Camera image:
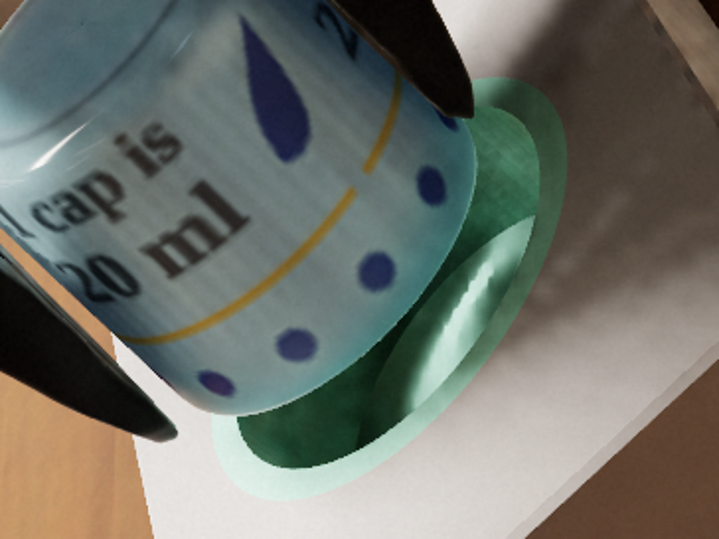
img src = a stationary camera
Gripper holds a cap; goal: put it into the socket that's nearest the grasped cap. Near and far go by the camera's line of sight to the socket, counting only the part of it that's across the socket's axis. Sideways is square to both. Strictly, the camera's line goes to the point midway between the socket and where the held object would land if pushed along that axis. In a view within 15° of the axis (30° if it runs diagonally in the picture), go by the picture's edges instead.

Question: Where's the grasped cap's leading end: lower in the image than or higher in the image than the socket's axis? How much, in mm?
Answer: 1.4 mm lower
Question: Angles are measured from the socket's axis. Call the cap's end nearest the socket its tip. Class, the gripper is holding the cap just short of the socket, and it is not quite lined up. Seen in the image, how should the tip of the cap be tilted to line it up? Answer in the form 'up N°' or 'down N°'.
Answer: up 6°
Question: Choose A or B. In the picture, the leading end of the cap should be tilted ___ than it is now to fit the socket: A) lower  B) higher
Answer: B
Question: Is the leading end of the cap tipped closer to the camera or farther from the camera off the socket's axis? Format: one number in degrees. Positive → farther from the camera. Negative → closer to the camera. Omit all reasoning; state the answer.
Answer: 1
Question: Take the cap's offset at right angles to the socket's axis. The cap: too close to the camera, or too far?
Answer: Too far
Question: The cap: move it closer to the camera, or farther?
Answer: Closer
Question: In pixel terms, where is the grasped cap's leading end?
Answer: (328, 264)
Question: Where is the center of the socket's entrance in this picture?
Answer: (380, 284)
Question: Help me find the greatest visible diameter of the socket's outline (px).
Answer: 426
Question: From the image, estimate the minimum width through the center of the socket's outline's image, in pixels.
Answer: 206
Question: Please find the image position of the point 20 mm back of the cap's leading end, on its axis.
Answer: (169, 110)
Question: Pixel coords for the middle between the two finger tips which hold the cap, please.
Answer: (301, 244)
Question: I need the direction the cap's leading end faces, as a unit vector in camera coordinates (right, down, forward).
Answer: [0.57, 0.53, 0.63]
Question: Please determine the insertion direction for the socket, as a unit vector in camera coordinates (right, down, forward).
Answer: [0.64, 0.45, 0.62]
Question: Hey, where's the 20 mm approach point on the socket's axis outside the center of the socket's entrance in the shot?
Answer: (208, 151)
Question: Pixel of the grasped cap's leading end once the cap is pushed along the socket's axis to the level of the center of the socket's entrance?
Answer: (362, 290)
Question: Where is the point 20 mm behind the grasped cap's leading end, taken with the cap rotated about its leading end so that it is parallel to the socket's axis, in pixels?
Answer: (152, 130)
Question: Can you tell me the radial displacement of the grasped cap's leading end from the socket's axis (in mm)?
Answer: 2.4
